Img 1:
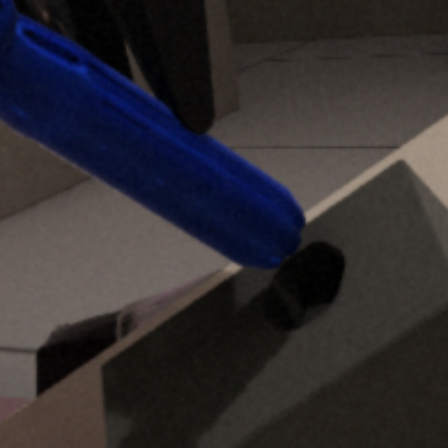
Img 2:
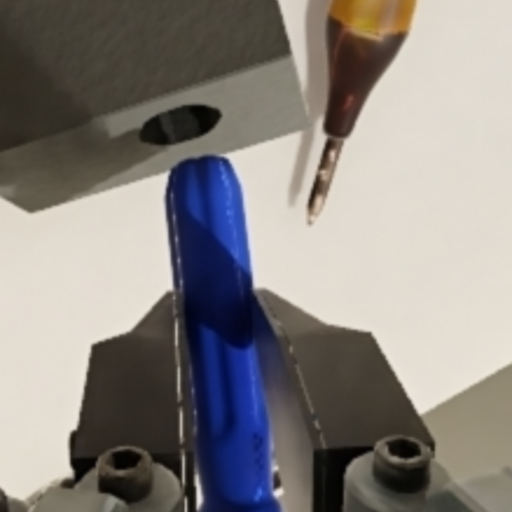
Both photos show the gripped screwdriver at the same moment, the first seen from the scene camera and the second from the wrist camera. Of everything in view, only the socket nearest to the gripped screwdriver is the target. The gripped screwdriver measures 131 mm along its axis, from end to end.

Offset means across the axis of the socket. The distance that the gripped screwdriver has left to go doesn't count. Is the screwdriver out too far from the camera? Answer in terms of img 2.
No

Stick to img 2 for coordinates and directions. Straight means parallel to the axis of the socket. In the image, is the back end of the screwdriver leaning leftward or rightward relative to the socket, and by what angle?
Leftward, 6.6°

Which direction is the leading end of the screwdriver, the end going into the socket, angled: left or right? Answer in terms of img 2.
right

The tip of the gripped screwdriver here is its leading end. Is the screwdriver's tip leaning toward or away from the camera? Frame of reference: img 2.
It's leaning toward the camera.

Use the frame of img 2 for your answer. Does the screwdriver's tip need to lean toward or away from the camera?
It needs to lean away from the camera.

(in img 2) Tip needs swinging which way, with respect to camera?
Away from the camera.

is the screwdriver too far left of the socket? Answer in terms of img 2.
no
